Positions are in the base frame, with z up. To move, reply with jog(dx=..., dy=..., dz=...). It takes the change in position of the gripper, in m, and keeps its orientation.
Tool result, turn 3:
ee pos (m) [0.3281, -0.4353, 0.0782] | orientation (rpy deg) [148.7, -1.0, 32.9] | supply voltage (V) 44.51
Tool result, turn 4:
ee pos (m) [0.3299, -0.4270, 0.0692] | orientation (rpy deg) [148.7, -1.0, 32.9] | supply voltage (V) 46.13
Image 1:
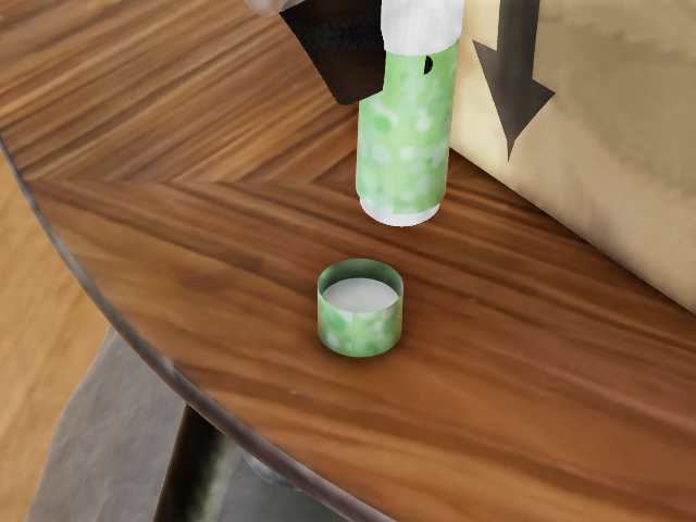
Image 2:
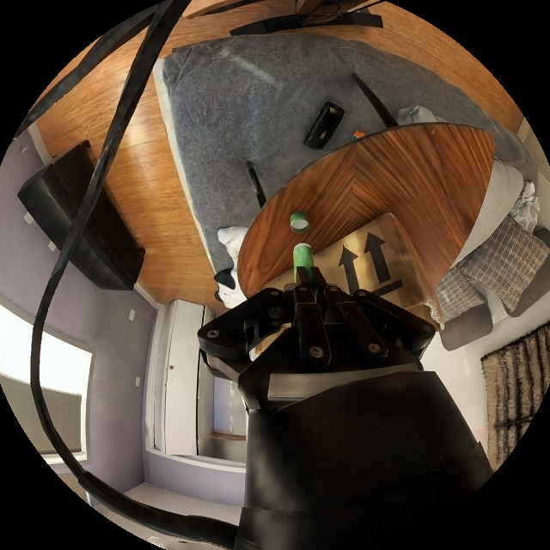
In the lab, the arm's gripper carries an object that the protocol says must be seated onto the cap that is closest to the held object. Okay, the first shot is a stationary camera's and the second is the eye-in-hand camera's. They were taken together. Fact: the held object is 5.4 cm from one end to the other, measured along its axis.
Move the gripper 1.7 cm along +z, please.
jog(dx=0.0000, dy=0.0000, dz=0.0170)
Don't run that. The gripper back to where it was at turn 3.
jog(dx=-0.0018, dy=-0.0083, dz=0.0090)
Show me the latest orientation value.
[148.7, -1.0, 32.9]
